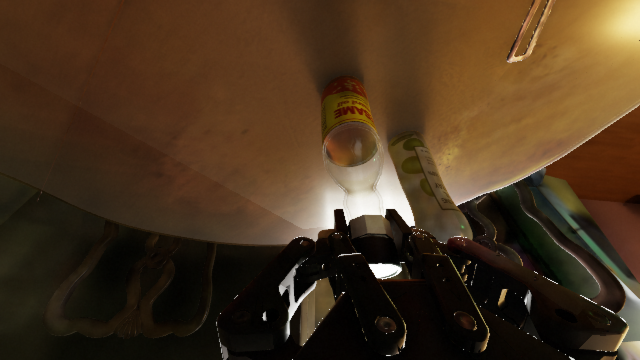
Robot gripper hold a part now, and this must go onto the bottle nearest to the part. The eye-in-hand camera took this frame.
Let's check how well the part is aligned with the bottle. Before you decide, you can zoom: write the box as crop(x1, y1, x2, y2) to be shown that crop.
crop(320, 200, 420, 300)
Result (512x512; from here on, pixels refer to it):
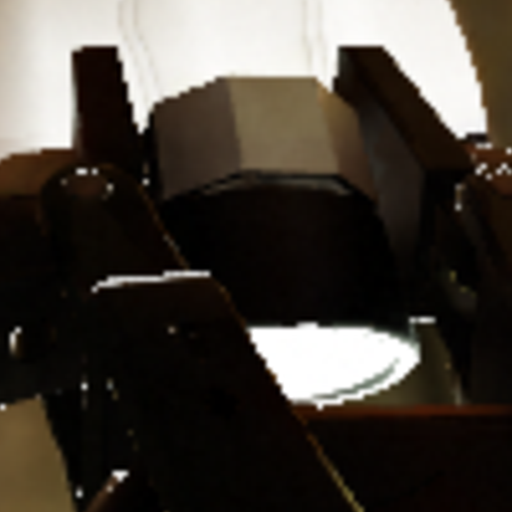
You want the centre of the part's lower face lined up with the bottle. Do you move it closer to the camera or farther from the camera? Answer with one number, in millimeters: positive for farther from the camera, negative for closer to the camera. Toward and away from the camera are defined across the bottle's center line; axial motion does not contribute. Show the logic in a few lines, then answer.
Leading end at x=249, y=240, bottle at x=261, y=222
Gap along the axis ≈ 0.6 mm
Pushed straight on, it lands at x=248, y=235
Its miss has a component of 12.0 px farther from the camera
Scale that way ≈ 3.21 px/mm
Offset = 12.0 / 3.21 = 3.7 mm
So: -3.7
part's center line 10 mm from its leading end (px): x=262, y=316
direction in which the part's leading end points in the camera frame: [-0.02, -0.76, 0.65]
